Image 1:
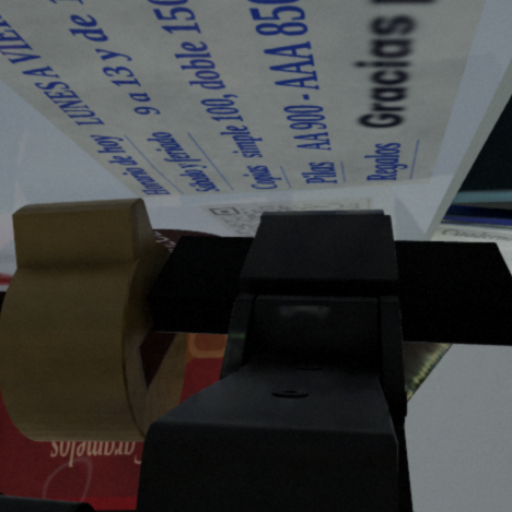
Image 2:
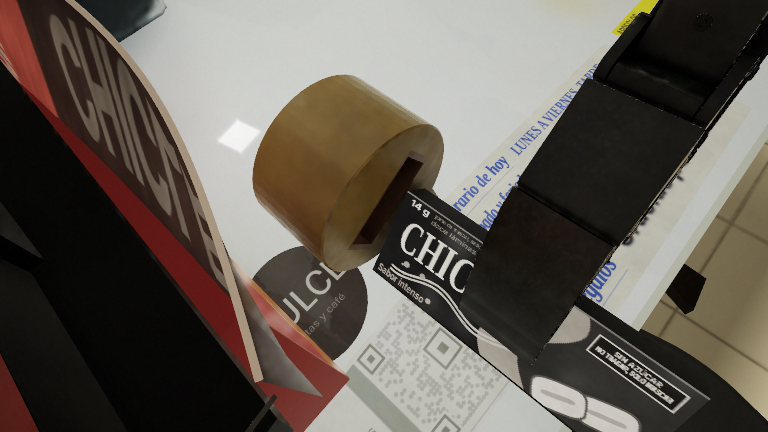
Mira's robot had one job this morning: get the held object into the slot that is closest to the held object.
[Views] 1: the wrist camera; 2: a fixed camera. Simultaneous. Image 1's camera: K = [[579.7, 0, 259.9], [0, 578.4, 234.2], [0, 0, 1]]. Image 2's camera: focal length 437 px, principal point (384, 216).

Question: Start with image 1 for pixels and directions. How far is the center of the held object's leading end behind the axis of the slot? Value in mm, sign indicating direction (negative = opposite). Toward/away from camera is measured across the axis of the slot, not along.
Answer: 1.3
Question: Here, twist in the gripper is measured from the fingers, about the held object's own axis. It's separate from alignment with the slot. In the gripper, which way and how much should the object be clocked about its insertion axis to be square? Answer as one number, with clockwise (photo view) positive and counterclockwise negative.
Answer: 9°
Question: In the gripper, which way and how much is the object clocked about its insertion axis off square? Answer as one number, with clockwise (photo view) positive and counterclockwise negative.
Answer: -9°
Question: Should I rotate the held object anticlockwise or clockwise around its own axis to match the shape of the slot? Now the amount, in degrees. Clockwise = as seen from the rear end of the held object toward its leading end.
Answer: 11° clockwise
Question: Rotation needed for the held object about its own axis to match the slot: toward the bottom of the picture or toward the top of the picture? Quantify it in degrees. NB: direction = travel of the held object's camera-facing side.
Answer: 11° up
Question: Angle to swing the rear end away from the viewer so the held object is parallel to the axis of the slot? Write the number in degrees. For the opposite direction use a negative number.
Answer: 1
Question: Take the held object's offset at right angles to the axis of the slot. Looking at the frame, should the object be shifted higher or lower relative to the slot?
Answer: Lower
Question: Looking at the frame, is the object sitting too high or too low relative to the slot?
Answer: Too high
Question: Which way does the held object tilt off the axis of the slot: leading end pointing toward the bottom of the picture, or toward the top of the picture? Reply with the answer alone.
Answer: Up
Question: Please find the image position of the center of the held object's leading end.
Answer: (167, 280)
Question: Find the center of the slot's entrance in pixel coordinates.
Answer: (160, 337)
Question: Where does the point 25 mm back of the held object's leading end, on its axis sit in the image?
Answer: (249, 282)
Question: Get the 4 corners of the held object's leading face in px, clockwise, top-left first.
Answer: (179, 235), (184, 267), (153, 331), (146, 296)
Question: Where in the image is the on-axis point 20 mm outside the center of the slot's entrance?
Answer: (227, 336)
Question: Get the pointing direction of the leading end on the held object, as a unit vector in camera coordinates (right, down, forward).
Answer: [-0.99, -0.01, 0.17]
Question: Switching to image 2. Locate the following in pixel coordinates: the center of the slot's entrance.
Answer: (388, 203)
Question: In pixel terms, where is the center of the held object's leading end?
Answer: (396, 228)
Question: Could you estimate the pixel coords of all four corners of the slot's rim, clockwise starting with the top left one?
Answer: (408, 156), (423, 163), (371, 244), (352, 244)
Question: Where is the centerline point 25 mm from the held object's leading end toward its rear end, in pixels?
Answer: (451, 268)
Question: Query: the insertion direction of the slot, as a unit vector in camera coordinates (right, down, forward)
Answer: [-0.72, -0.57, 0.39]
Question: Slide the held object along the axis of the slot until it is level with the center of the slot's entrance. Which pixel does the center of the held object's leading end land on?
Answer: (393, 225)
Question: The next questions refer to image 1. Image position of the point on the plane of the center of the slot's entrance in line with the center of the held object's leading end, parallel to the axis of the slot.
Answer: (161, 280)
